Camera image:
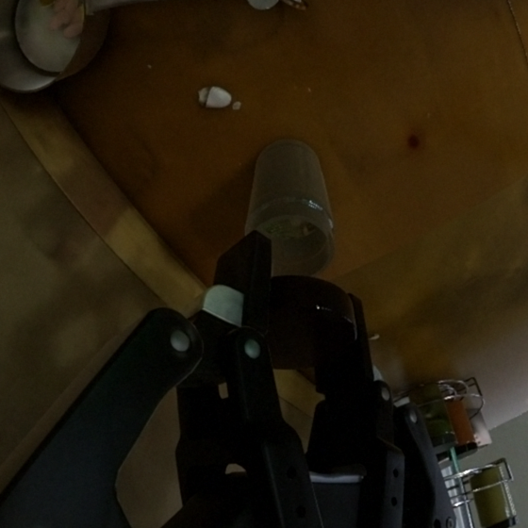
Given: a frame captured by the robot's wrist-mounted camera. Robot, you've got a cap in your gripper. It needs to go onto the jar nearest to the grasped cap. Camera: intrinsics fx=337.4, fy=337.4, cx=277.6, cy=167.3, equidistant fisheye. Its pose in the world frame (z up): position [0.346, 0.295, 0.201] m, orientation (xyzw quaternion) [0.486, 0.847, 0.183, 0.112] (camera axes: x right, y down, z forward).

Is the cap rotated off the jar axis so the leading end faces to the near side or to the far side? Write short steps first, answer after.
If it were straight, the cap would be seen about 50° from end-on
It's seen about 56° from end-on
Its rear end leans 56 - 50 = 6° to the far side, so its leading end points to the near side
So: Near side
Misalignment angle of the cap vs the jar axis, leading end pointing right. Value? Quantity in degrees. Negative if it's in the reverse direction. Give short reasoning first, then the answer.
Leading end at (290, 314)
10 mm back along its center line: (290, 338)
If it were straight, that would be at (290, 336)
The difference has a component of 0.0 px left
At about 3.03 px/mm, that's 0.0 / 3.03 = 0.0 mm
Its rear end leans asin(0.0 / 10) = 0° that way
So: 0
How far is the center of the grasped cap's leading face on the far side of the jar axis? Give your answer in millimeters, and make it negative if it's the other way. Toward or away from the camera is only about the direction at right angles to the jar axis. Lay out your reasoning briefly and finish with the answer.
Leading end at (290, 314), jar at (290, 251)
Gap along the axis ≈ 35.4 mm
Pushed straight on, it lands at (288, 252)
Its miss has a component of 0.5 px to the far side
Scale that way ≈ 1.78 px/mm
Offset = 0.5 / 1.78 = 0.3 mm
So: 0.3
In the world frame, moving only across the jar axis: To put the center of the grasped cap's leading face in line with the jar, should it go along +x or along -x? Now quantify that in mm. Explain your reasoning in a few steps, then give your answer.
Move right ≈ 0.8 mm, along [-0.54, 0.84, 0.00]
Move to the far side ≈ -0.3 mm, along [0.84, 0.54, 0.00]
x: 0.8 × -0.54 + -0.3 × 0.84 = -0.7 mm
So: -x, 0.7 mm
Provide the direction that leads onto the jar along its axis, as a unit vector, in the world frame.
[0.00, 0.00, -1.00]
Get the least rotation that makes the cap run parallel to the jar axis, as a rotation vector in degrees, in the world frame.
[3, -5, 0]
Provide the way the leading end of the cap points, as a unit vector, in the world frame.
[-0.09, -0.06, -0.99]
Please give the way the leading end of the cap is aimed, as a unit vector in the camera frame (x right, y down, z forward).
[0.01, -0.51, 0.86]
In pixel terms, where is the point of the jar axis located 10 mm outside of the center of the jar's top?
(290, 267)
